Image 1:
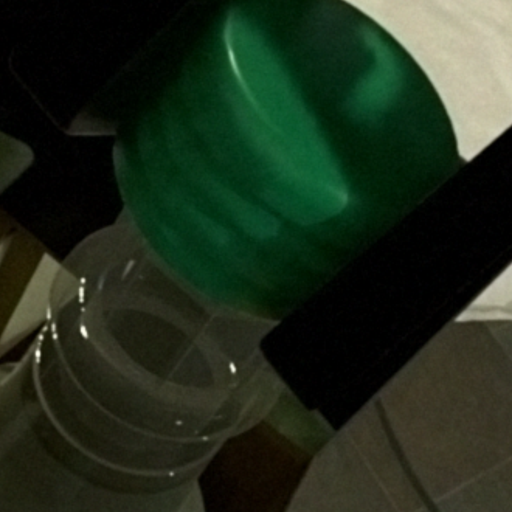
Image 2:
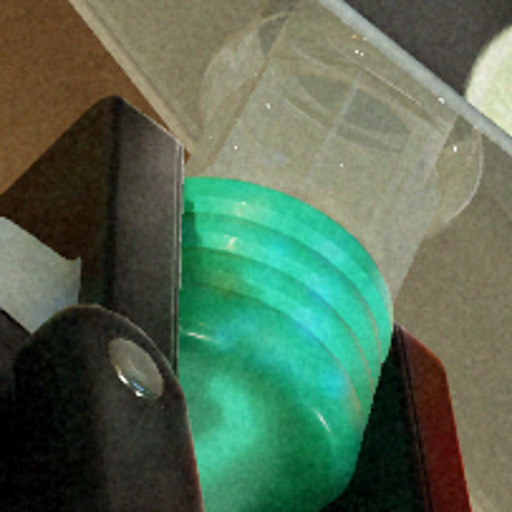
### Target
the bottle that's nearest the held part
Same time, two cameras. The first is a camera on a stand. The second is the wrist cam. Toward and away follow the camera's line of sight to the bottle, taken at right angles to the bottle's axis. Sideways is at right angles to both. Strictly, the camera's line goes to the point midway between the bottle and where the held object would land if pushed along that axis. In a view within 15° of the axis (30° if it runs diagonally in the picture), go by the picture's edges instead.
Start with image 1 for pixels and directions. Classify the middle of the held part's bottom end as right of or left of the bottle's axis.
left
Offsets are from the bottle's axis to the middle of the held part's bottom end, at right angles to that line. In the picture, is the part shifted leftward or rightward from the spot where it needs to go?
It's shifted leftward.
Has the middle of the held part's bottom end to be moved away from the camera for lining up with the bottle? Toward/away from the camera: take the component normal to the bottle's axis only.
yes
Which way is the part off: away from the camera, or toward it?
toward
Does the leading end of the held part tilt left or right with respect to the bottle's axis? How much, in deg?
left, 6.7 degrees
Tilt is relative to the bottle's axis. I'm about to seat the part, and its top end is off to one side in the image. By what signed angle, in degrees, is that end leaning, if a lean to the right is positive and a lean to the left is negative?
6.7°
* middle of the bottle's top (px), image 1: (237, 234)
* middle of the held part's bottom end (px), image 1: (239, 202)
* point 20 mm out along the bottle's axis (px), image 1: (337, 90)
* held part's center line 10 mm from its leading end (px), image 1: (300, 136)
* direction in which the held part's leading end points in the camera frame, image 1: [-0.58, 0.56, 0.60]
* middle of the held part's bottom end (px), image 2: (240, 283)
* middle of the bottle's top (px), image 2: (276, 255)
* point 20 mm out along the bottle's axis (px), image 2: (186, 432)
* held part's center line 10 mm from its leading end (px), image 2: (209, 375)
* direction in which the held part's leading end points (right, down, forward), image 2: [0.25, -0.68, 0.69]
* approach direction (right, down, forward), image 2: [0.36, -0.65, 0.67]
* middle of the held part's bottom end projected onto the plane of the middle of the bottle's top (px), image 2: (257, 250)
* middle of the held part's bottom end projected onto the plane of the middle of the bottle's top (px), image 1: (221, 229)
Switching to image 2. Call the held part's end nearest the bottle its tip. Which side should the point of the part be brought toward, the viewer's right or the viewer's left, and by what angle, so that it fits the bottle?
The viewer's right, 6.9°
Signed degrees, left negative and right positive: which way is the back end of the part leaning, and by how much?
+6.9°
